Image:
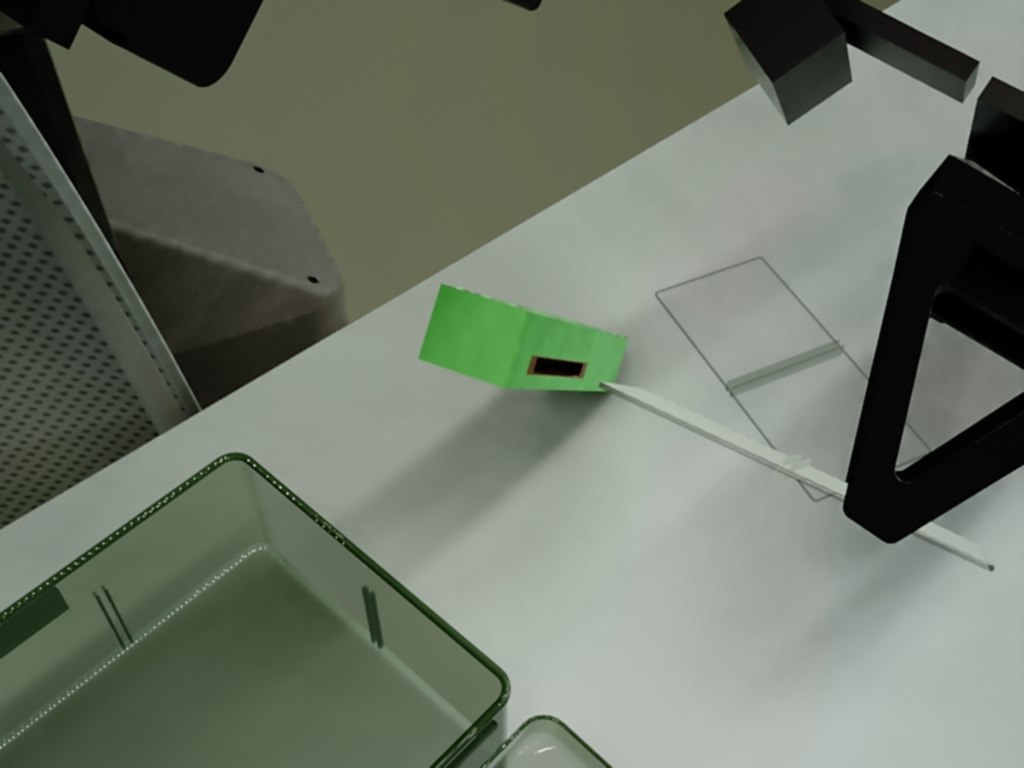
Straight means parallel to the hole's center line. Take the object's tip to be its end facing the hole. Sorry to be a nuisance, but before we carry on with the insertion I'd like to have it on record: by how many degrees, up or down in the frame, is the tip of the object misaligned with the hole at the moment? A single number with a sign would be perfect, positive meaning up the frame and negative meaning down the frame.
+7°

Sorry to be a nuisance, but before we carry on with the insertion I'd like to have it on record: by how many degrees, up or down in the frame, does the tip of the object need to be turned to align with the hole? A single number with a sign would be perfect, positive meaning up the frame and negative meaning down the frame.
-7°

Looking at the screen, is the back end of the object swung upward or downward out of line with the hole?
downward

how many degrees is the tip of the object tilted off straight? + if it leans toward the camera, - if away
-3°

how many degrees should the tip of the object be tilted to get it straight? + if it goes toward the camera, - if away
+3°

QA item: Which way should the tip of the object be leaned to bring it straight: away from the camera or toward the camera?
The tip should be leaned 3° toward the camera.
